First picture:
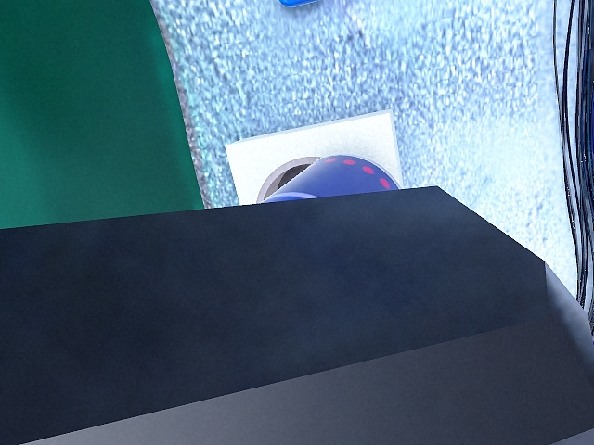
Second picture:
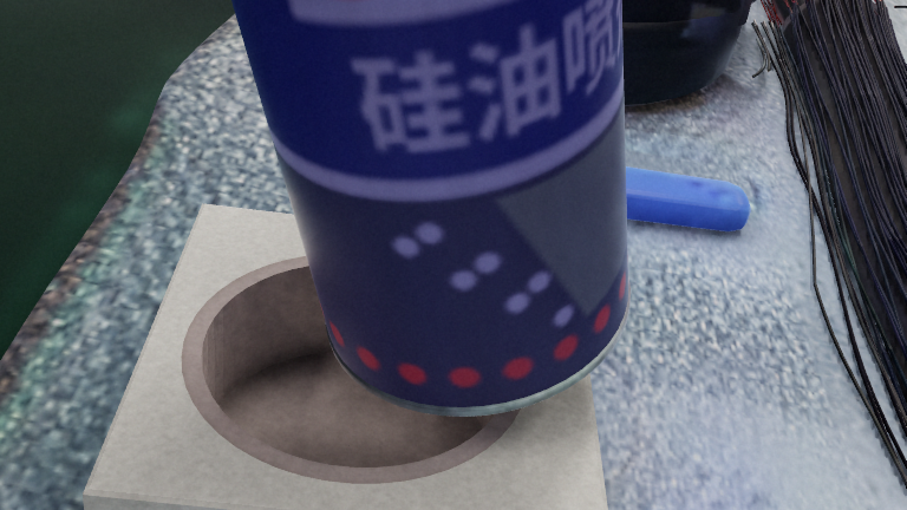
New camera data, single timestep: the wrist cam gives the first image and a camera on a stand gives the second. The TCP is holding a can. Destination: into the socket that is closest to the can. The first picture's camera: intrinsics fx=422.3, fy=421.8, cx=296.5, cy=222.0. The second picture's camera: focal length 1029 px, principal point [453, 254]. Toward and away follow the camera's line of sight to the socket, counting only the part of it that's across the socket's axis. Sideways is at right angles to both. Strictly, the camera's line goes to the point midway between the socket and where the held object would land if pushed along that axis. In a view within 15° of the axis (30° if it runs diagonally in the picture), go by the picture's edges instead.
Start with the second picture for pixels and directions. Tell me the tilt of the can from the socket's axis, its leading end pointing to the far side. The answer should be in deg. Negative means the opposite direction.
7

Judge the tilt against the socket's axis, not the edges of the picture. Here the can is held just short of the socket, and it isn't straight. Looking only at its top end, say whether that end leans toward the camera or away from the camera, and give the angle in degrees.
Toward the camera, 7°

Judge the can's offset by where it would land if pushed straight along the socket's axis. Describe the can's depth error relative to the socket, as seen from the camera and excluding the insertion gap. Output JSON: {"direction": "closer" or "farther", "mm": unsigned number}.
{"direction": "farther", "mm": 7.1}

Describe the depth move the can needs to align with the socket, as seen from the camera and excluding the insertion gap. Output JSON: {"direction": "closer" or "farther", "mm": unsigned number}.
{"direction": "closer", "mm": 7.1}

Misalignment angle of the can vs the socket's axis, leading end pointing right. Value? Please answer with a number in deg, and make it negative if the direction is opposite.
14

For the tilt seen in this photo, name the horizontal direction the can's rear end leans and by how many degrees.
Left, 14°

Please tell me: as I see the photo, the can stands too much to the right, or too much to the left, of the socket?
Too much to the right
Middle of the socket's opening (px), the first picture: [314, 219]
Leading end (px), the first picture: [349, 210]
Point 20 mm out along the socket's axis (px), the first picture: [306, 230]
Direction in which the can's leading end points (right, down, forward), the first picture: [0.46, -0.43, 0.78]
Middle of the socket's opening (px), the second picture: [358, 353]
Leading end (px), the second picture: [476, 301]
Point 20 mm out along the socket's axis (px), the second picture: [365, 281]
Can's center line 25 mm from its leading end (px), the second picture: [463, 213]
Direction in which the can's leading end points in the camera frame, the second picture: [0.13, 0.75, 0.65]
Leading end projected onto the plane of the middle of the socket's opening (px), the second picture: [468, 348]
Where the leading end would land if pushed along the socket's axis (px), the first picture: [352, 204]

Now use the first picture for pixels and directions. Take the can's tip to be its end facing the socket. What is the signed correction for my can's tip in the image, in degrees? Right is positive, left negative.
-7°

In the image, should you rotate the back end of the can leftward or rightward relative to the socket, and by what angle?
Rightward, 7°

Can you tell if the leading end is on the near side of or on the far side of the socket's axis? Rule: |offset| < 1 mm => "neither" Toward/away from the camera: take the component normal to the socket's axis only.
Near side

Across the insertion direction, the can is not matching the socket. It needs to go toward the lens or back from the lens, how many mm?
Back from the lens, 20.5 mm.
